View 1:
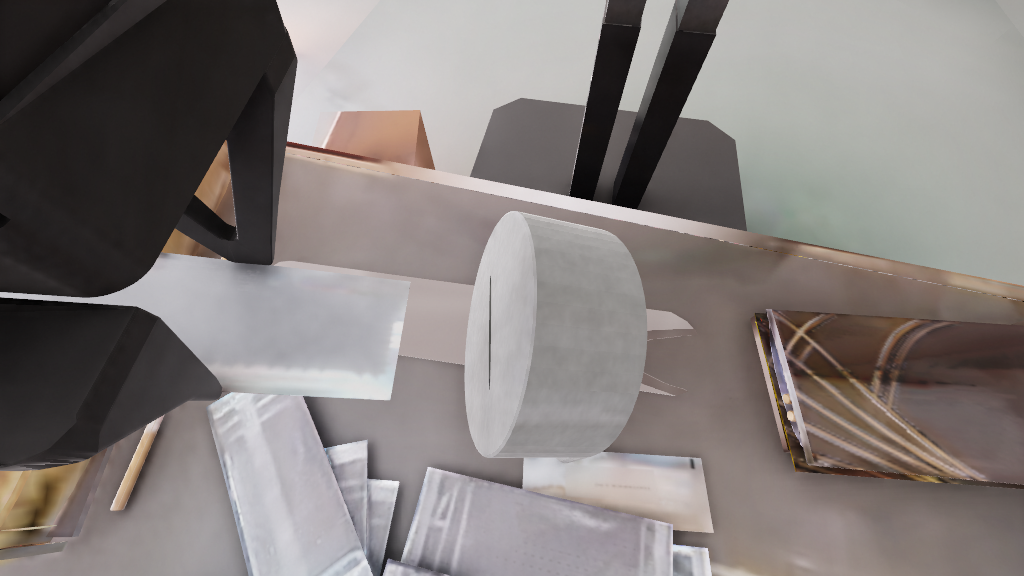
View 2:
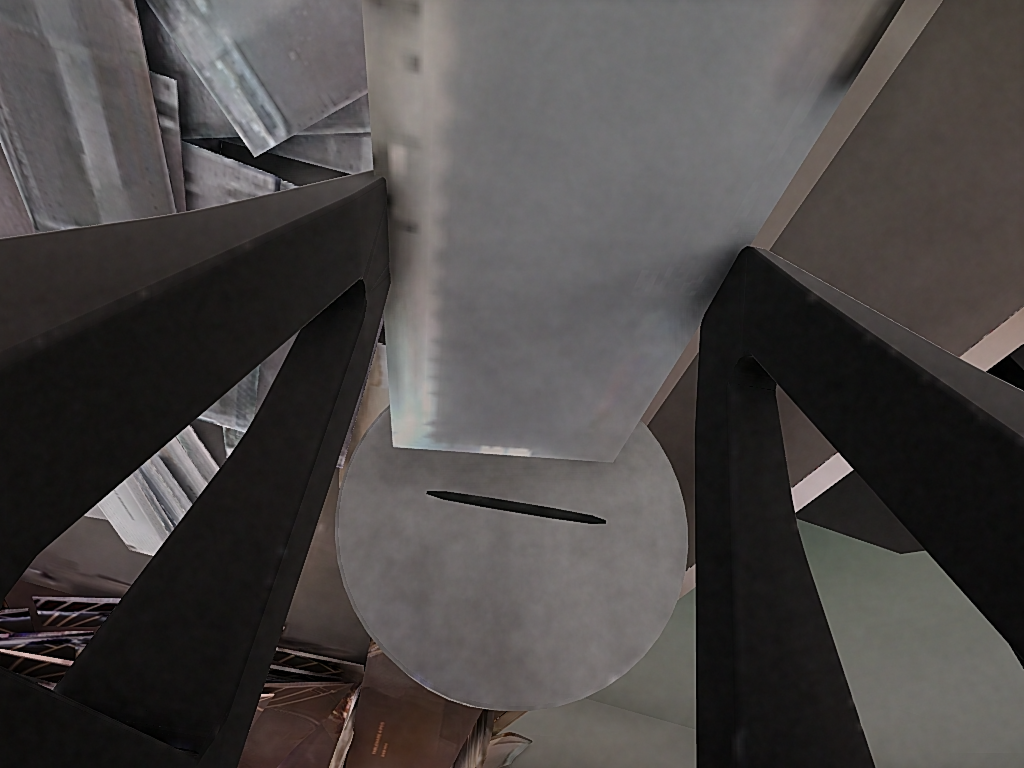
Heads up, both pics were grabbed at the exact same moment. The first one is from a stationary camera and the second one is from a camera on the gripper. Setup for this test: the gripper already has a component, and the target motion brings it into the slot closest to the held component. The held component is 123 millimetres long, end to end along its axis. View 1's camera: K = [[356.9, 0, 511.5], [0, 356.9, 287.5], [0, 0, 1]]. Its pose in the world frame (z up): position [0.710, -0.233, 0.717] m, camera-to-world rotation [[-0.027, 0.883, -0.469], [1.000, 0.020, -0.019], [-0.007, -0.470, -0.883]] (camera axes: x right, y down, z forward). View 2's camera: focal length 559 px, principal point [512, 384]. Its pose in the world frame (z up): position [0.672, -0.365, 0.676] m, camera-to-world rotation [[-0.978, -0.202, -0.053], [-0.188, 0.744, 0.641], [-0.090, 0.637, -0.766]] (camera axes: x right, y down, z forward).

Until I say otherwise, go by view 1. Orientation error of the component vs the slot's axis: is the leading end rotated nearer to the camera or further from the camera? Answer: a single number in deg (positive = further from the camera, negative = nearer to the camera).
-5
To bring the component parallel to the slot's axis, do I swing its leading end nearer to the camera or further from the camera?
Further
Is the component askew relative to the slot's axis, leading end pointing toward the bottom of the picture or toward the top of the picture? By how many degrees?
1° up
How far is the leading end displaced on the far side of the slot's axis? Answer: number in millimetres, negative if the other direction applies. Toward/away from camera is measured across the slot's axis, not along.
-2.0
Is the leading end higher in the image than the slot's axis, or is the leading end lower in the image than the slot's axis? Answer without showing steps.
Lower
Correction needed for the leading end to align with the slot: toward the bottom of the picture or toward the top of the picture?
Up
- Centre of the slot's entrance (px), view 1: [490, 328]
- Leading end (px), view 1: [401, 334]
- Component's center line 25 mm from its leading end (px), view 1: [328, 328]
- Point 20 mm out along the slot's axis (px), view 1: [440, 322]
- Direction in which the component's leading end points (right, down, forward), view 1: [0.97, 0.12, 0.21]
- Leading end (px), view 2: [505, 453]
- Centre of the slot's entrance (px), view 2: [516, 507]
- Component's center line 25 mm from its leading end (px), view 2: [523, 389]
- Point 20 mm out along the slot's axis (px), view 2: [526, 481]
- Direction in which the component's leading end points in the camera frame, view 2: [-0.14, 0.57, 0.81]
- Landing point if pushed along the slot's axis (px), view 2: [493, 502]
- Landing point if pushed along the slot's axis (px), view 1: [489, 343]
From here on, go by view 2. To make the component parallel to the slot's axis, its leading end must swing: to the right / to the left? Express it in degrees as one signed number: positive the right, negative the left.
1
